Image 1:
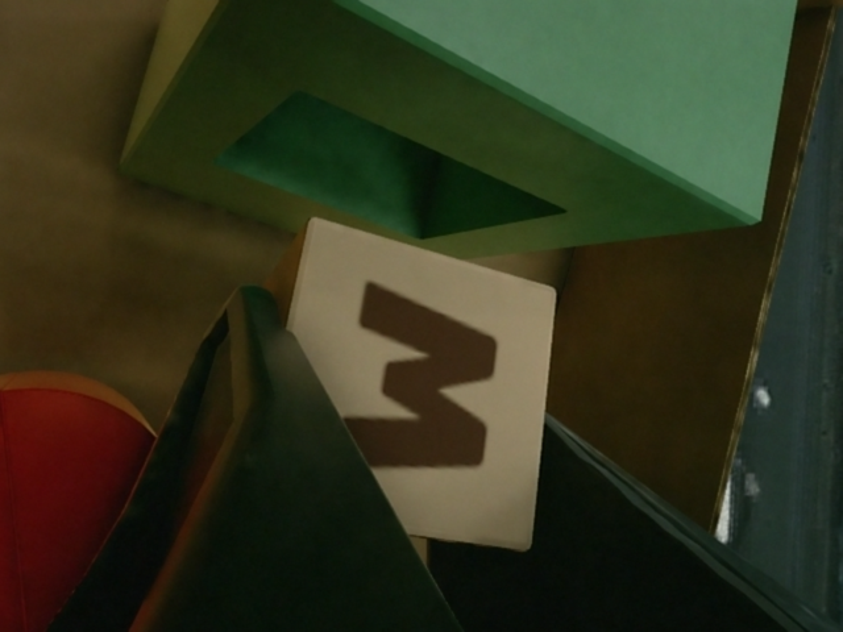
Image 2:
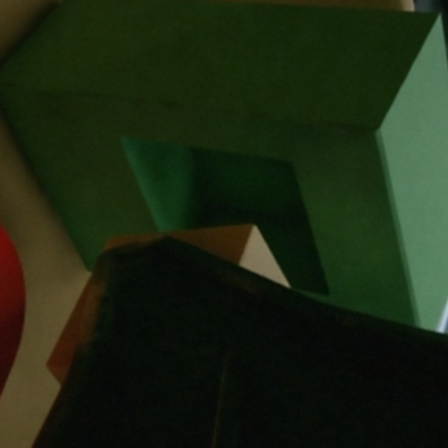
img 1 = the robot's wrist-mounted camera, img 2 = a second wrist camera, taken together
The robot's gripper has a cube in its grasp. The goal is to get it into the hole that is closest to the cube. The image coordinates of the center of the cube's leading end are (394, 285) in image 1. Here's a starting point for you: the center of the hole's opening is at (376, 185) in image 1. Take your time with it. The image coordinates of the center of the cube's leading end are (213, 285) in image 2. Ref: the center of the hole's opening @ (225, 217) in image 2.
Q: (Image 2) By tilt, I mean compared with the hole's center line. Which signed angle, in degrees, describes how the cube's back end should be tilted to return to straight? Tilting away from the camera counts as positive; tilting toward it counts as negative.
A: +6°

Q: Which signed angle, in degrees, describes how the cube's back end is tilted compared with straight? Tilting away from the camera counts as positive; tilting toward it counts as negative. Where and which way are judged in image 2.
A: -6°

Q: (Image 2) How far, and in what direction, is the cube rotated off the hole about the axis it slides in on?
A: 10 degrees counterclockwise

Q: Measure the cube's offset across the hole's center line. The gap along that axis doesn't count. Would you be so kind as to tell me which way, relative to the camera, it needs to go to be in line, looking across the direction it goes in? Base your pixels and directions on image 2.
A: Toward the camera

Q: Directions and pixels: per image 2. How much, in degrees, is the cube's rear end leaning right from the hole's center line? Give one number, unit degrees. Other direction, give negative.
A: 7

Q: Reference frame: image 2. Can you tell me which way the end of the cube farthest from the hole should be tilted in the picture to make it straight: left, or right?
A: Left

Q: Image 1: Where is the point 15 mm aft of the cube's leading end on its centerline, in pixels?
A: (375, 399)

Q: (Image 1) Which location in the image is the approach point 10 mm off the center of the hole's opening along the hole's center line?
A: (359, 258)

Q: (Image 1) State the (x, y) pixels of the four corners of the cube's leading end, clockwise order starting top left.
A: (308, 212), (559, 286), (449, 333), (260, 285)

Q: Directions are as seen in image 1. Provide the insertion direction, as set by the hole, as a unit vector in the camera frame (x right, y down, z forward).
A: [0.22, -0.97, 0.12]

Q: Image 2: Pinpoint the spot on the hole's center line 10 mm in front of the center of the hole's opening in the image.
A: (201, 255)

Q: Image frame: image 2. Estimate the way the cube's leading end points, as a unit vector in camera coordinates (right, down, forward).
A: [0.32, -0.67, 0.67]

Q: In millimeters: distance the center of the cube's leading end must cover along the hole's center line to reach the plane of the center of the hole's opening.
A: 13 mm

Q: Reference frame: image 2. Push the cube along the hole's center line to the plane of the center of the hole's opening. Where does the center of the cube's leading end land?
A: (242, 236)

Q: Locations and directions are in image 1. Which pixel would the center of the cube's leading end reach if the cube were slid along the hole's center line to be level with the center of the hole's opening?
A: (416, 194)

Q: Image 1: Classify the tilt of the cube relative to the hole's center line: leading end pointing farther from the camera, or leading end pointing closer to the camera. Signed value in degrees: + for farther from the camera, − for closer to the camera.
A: 9

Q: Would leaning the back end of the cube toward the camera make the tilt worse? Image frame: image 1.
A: Yes
